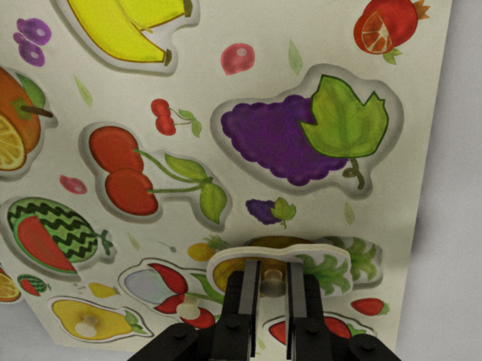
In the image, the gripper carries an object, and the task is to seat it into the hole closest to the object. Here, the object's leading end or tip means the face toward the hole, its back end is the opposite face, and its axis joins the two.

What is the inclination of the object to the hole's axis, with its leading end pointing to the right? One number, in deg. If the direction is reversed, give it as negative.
-4
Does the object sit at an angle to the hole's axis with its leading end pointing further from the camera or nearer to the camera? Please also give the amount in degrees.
Nearer, 2°
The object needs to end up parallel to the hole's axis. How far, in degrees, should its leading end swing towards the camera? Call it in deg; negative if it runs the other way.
-2
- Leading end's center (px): (278, 271)
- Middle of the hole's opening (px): (308, 263)
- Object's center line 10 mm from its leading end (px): (278, 289)
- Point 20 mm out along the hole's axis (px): (306, 298)
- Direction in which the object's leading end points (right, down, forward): [0.08, -0.67, 0.74]
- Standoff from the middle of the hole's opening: 7.3 mm
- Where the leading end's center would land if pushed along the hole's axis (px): (279, 259)
